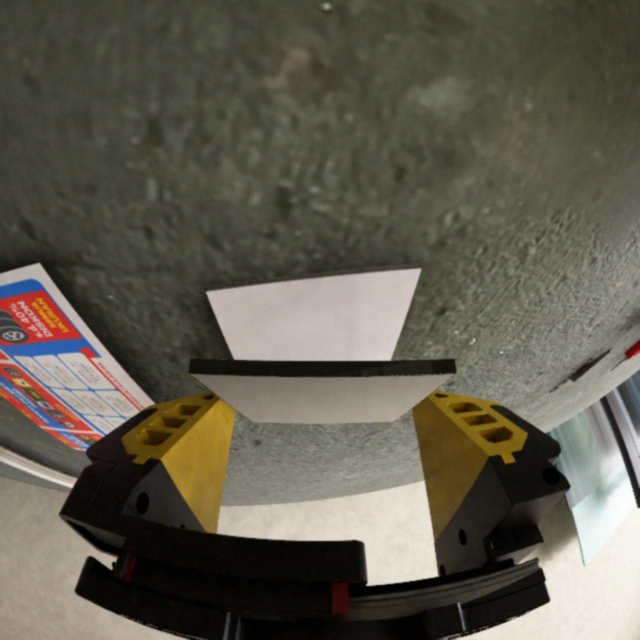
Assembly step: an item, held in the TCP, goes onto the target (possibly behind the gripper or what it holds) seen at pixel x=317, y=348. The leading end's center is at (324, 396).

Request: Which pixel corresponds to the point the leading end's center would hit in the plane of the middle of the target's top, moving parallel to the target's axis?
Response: (315, 348)
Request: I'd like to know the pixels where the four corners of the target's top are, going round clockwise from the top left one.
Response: (204, 291), (422, 268), (383, 380), (250, 398)
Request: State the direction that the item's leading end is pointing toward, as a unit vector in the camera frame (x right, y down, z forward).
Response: [0.00, -0.89, 0.46]
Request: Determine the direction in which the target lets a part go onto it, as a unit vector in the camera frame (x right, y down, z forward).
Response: [-0.15, -0.78, 0.60]
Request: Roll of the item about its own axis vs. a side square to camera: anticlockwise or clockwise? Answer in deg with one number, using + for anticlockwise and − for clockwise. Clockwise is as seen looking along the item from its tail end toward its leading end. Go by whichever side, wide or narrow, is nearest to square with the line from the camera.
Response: 0
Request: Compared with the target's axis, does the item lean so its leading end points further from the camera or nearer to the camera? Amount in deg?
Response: 10 degrees nearer
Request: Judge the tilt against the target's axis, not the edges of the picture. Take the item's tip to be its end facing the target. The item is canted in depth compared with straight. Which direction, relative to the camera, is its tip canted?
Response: Toward the camera
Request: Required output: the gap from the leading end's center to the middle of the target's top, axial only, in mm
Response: 25
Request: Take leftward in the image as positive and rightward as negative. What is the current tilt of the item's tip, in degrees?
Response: -9°
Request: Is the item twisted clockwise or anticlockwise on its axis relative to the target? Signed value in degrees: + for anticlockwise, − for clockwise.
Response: 1
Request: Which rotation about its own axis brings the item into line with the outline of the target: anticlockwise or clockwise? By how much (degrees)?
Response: 1 degree clockwise
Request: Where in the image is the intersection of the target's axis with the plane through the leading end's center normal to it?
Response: (326, 396)
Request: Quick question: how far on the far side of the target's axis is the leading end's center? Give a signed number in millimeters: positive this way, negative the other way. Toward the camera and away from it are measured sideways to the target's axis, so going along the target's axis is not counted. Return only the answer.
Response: 0
